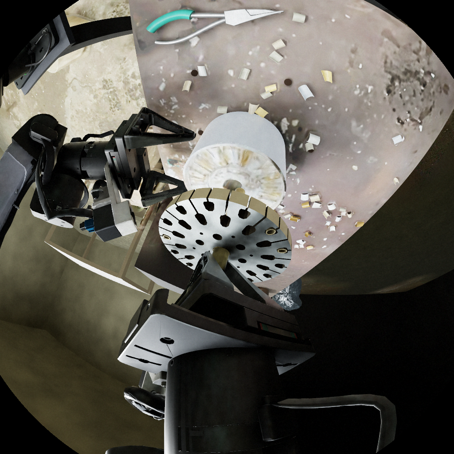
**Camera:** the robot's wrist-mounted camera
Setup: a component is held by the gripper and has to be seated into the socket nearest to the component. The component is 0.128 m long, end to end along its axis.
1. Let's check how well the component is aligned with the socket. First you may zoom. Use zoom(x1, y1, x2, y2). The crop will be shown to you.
zoom(180, 140, 280, 240)
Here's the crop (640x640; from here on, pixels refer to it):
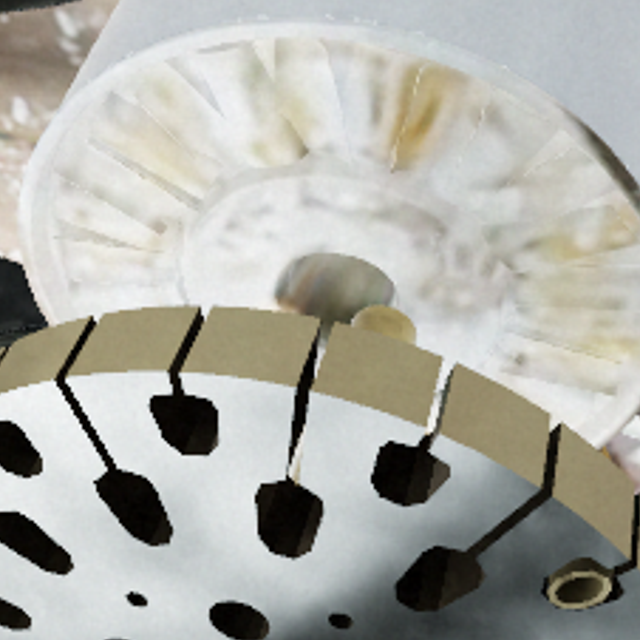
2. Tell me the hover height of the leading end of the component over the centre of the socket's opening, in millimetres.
7 mm
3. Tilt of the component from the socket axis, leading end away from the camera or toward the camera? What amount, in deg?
Away, 10°
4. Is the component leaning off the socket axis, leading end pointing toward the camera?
No
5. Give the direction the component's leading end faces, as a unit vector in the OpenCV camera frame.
[0.24, -0.73, 0.64]
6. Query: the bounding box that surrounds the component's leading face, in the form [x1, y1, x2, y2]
[350, 304, 417, 359]
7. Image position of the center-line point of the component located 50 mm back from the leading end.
(327, 517)
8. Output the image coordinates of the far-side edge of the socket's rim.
(330, 340)
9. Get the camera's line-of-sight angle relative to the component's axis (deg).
39°
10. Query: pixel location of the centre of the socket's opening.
(338, 300)
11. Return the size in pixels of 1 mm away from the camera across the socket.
3.4
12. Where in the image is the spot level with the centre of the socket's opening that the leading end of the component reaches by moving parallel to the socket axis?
(389, 306)
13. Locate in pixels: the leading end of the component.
(384, 332)
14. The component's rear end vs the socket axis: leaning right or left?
Left
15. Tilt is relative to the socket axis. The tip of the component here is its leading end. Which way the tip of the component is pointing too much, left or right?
It points too much to the right.
